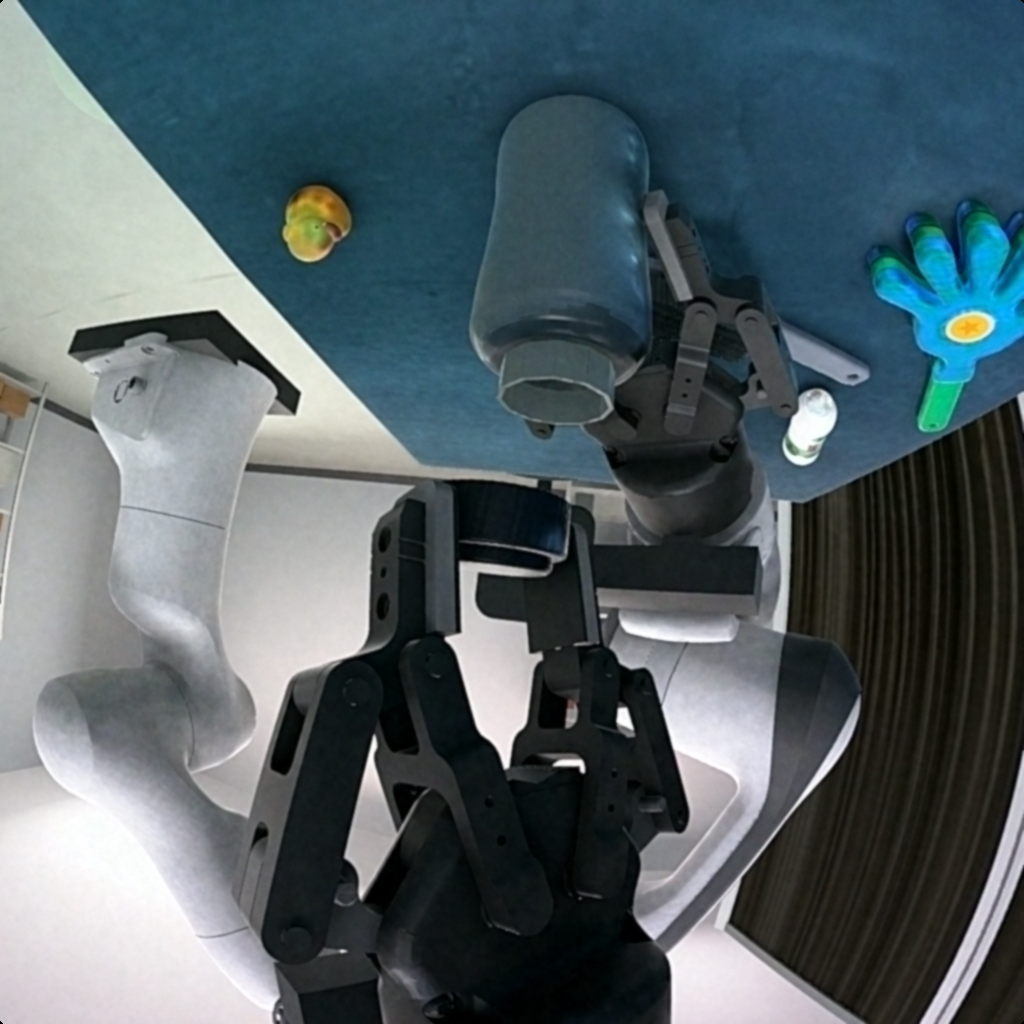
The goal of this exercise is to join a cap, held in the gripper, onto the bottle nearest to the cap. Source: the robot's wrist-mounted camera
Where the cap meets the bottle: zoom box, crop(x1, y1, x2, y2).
crop(310, 310, 650, 650)
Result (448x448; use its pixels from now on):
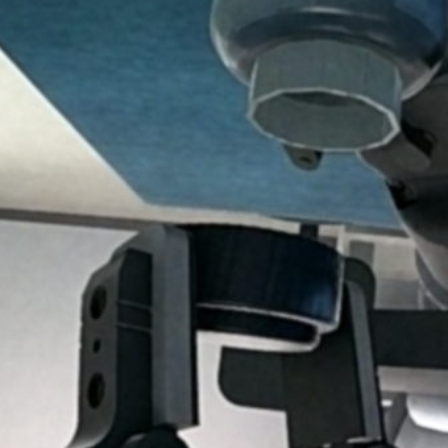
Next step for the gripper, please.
Shift the cap 13.3 mm to the right and 3.1 mm away from the viewer. Then push it straight on.
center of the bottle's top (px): (322, 122)
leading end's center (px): (247, 248)
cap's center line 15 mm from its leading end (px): (238, 317)
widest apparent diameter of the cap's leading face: 195 px
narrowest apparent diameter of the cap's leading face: 45 px
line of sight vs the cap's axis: 77°
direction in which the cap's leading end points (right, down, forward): [0.12, -0.97, 0.20]
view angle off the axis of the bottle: 66°
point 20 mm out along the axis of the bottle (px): (313, 204)
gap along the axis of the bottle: 32.2 mm
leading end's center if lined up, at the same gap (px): (308, 258)
